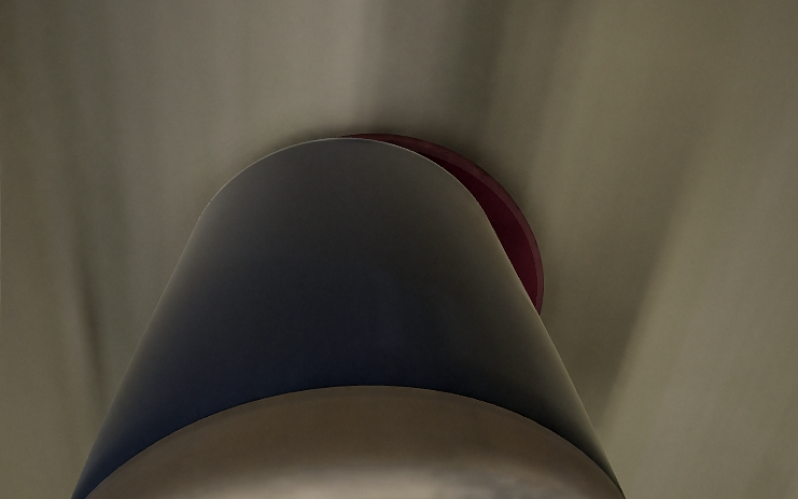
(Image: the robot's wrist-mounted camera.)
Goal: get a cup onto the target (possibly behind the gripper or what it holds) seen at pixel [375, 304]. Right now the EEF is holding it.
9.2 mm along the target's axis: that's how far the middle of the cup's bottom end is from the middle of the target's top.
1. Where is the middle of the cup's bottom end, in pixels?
(346, 293)
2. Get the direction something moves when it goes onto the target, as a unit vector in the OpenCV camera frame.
[-0.08, -0.44, 0.89]
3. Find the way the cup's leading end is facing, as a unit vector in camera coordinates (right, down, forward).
[-0.10, -0.43, 0.90]
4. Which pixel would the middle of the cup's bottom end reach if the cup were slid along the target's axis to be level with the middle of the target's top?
(346, 275)
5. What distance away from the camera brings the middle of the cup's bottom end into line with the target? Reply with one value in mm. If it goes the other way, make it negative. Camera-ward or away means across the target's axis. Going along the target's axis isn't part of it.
9.4
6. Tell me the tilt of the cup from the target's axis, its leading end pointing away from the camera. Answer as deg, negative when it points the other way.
1
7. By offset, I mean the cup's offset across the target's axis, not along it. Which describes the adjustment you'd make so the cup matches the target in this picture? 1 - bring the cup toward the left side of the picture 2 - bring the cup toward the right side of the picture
2
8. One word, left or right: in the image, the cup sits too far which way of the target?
left
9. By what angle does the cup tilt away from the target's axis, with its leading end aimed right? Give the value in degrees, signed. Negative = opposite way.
-1
